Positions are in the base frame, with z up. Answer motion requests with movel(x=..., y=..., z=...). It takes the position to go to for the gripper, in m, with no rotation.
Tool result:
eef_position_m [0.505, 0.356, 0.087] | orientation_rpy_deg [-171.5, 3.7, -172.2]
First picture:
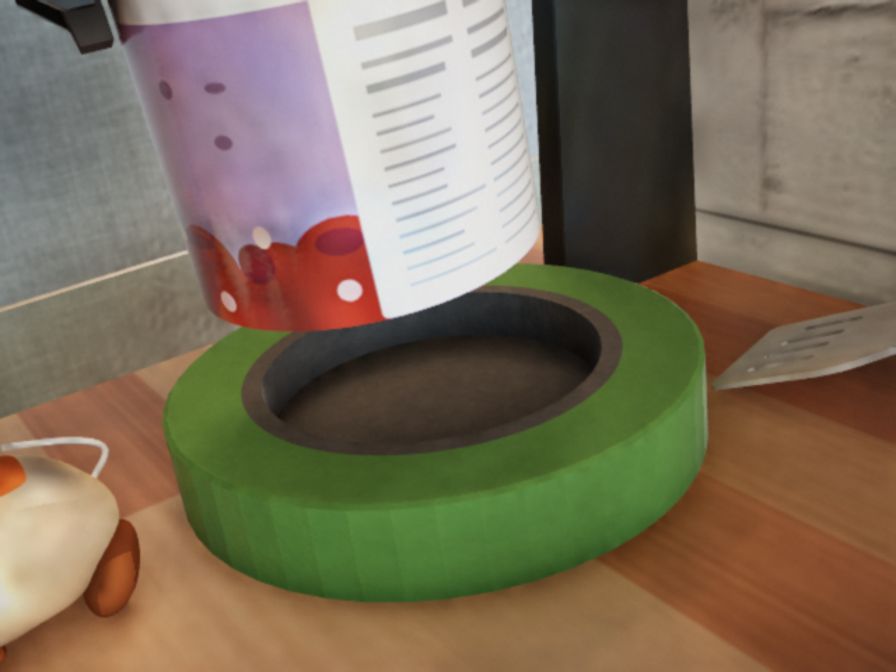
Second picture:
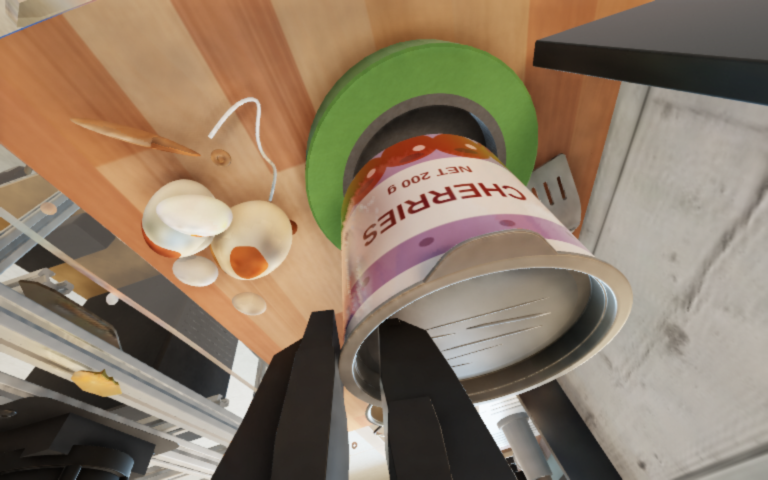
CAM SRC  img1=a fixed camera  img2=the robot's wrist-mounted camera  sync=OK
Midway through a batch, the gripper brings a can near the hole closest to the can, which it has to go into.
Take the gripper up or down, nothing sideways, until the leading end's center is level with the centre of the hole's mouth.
movel(x=0.505, y=0.356, z=0.063)
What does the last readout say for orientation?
[-171.5, 3.7, -172.2]
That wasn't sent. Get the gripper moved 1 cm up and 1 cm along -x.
movel(x=0.495, y=0.356, z=0.097)
